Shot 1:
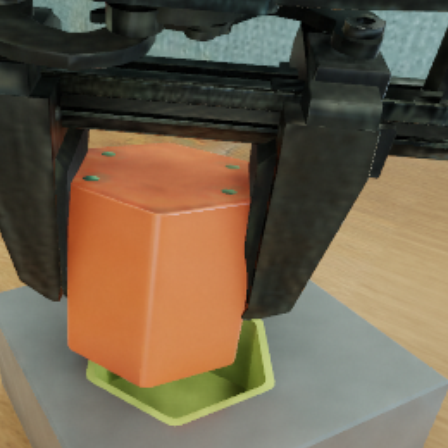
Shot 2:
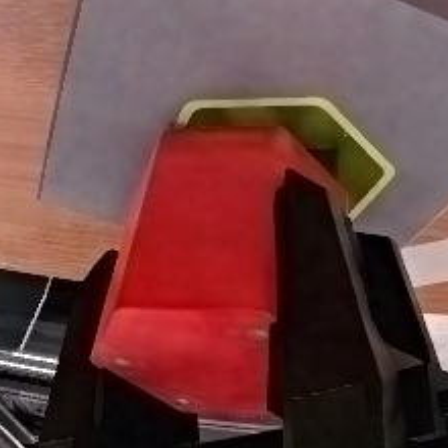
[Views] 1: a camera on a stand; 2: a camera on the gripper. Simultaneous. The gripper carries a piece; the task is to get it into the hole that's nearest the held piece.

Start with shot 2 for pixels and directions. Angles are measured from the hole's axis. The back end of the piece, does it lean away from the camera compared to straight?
No
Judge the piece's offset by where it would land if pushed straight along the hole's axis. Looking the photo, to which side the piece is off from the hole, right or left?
Left
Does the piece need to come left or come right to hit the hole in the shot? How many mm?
Right, 6.0 mm
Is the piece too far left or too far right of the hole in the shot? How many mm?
Left, 6.0 mm
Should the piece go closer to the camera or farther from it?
Closer
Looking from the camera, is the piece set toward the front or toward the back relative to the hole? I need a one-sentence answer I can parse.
It is set toward the back.
